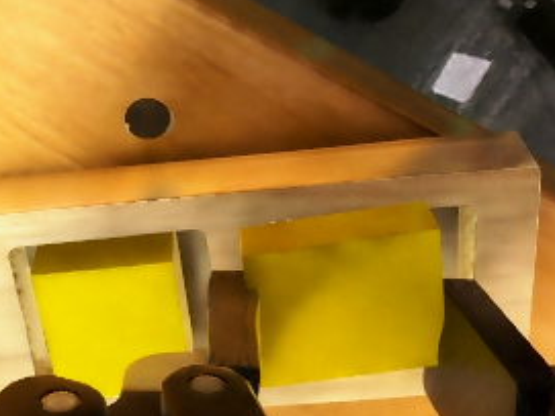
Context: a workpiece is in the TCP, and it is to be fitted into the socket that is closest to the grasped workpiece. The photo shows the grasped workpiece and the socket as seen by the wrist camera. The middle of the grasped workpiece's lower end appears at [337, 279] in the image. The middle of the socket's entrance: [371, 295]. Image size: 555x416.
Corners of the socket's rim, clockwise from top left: [264, 221], [475, 202], [470, 363], [277, 377]
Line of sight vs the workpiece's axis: 31 deg
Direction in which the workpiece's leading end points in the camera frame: [0.03, -0.36, 0.93]
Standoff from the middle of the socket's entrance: 16.9 mm
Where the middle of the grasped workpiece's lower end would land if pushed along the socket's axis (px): [325, 227]
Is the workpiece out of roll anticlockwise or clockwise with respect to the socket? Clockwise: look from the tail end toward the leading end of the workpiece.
Anticlockwise
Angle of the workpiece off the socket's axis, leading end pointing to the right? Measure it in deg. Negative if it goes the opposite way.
-2
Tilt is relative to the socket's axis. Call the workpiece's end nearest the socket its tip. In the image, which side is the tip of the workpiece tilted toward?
Left
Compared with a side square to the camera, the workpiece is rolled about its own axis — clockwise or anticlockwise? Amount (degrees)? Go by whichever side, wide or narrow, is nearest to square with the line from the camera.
Clockwise, 8 deg
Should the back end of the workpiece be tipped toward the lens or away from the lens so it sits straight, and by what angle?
Away from the lens, 5°
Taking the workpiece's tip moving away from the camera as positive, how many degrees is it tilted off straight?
5°
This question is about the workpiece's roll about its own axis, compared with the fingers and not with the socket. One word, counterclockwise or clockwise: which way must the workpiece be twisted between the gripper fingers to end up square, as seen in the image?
clockwise
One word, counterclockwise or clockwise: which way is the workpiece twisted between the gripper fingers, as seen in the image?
counterclockwise
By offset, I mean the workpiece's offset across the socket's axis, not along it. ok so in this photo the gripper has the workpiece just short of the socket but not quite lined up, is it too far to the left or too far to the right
too far to the left
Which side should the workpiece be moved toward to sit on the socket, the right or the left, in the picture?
right
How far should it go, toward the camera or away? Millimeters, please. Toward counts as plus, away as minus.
-17.8 mm
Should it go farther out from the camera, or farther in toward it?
Farther out from the camera, 17.8 mm.
